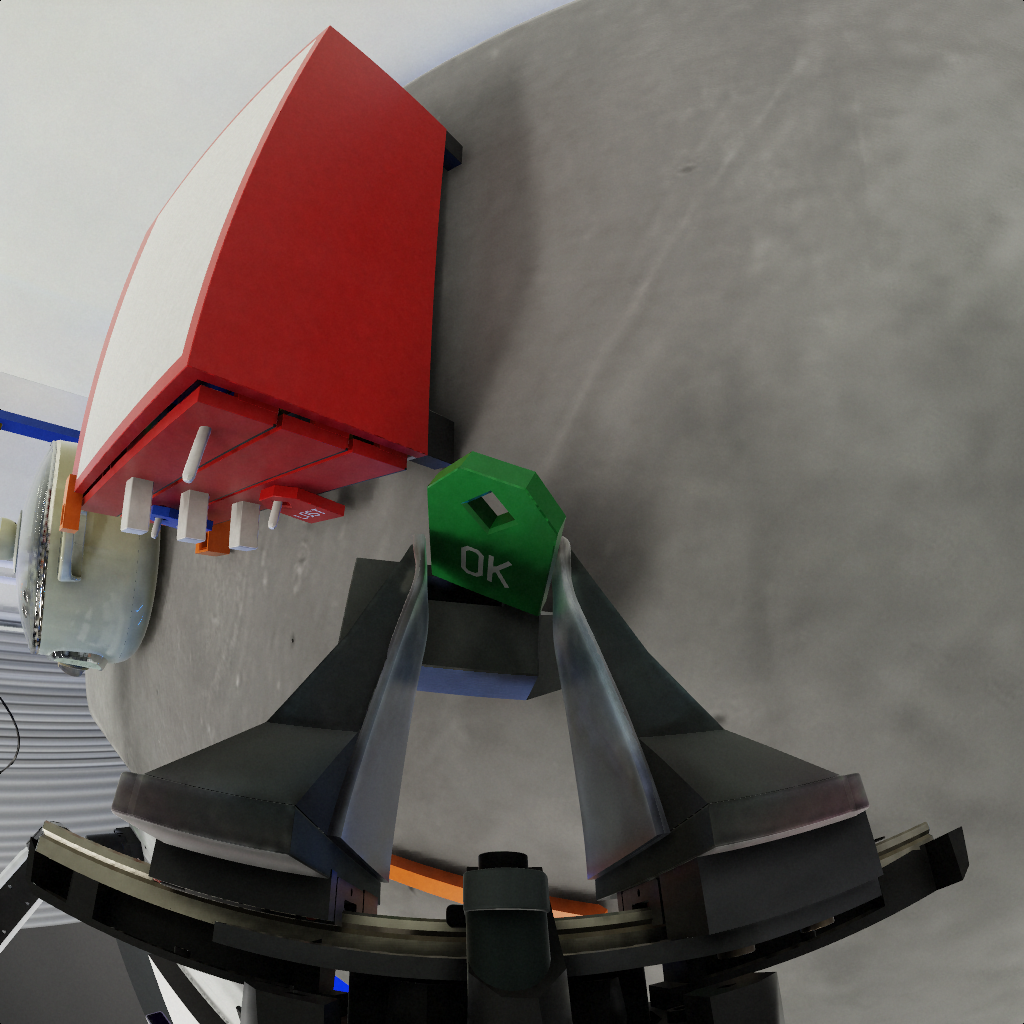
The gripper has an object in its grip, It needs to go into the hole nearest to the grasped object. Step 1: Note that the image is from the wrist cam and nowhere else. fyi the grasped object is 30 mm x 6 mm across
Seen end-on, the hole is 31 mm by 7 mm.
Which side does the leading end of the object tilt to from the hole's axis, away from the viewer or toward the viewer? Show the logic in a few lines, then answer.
Leading end at (488, 587)
30 mm back along its center line: (495, 504)
If it were straight, that would be at (493, 526)
The difference has a component of 23.3 px away from the viewer
At about 4.02 px/mm, that's 23.3 / 4.02 = 5.8 mm
Its back end leans asin(5.8 / 30) = 11° that way, so its leading end points toward the viewer
So: toward
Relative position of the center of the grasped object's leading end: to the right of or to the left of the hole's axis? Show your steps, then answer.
Leading end at (488, 587), hole at (447, 589)
Gap along the axis ≈ 5.3 mm
Pushed straight in, it lands at (487, 595)
Its miss has a component of 40.0 px to the right
Scale that way ≈ 3.74 px/mm
Offset = 40.0 / 3.74 = 10.7 mm
So: right
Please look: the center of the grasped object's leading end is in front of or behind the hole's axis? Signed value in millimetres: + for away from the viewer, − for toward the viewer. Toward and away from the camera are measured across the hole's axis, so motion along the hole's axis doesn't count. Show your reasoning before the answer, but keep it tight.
Leading end at (488, 587), hole at (447, 589)
Gap along the axis ≈ 5.3 mm
Pushed straight in, it lands at (487, 595)
Its miss has a component of 6.0 px toward the viewer
Scale that way ≈ 3.41 px/mm
Offset = 6.0 / 3.41 = 1.8 mm
So: -1.8
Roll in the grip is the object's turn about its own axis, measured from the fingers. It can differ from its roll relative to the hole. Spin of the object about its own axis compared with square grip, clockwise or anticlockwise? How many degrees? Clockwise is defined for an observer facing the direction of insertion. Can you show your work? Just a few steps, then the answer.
Across its leading end, its midline runs from (436, 566) to (542, 608)
Square in the fingers, that would run from (430, 585) to (546, 588)
So it's rolled about 24° clockwise
So: 24 degrees clockwise
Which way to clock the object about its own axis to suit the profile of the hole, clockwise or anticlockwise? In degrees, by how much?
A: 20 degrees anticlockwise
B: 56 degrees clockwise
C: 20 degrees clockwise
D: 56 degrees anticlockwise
A
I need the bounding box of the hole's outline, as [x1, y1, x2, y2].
[388, 572, 506, 606]
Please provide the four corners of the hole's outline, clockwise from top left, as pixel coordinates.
(393, 572), (506, 582), (504, 606), (388, 595)
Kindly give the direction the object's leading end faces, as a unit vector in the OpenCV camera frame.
[-0.08, 0.70, 0.71]
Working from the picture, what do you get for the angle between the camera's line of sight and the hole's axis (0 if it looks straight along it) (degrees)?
24
